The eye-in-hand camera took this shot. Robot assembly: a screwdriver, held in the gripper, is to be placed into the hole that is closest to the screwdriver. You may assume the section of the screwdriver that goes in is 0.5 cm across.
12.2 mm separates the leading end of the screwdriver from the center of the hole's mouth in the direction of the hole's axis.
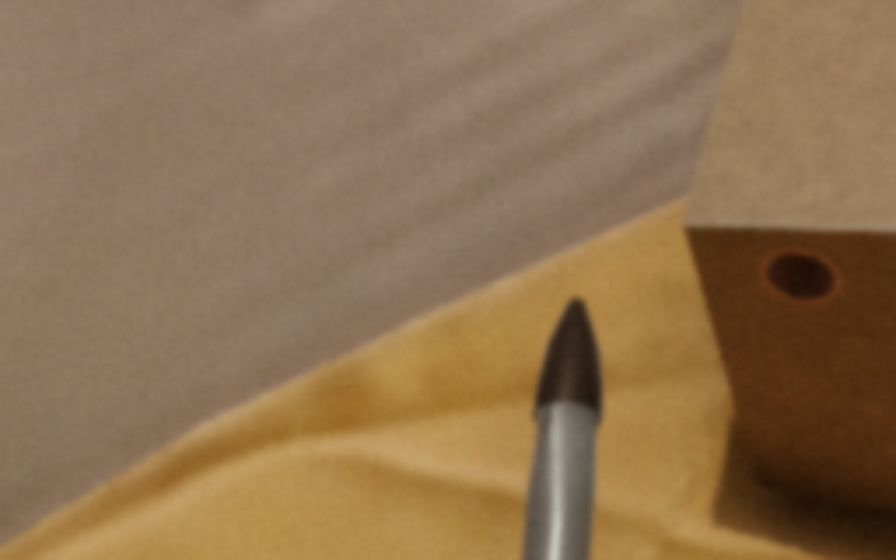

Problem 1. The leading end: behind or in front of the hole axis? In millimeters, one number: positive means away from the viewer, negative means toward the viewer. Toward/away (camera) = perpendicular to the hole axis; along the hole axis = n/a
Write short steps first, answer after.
Leading end at (576, 302), hole at (800, 276)
Gap along the axis ≈ 12.2 mm
Pushed straight in, it lands at (613, 179)
Its miss has a component of 45.7 px toward the viewer
Scale that way ≈ 8.08 px/mm
Offset = 45.7 / 8.08 = 5.7 mm
Final answer: -5.7
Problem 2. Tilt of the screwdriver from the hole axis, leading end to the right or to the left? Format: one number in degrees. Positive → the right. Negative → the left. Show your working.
Leading end at (576, 302)
10 mm back along its center line: (567, 418)
If it were straight, that would be at (545, 408)
The difference has a component of 23.2 px to the right
At about 13.54 px/mm, that's 23.2 / 13.54 = 1.7 mm
Its rear end leans asin(1.7 / 10) = 10° that way, so its leading end points to the left
Final answer: -10
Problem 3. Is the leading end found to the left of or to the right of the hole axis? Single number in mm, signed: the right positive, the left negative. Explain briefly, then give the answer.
Leading end at (576, 302), hole at (800, 276)
Gap along the axis ≈ 12.2 mm
Pushed straight in, it lands at (613, 179)
Its miss has a component of 206.1 px to the left
Scale that way ≈ 12.82 px/mm
Offset = 206.1 / 12.82 = 16.1 mm
Final answer: -16.1
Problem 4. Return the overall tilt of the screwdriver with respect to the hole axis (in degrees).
11°
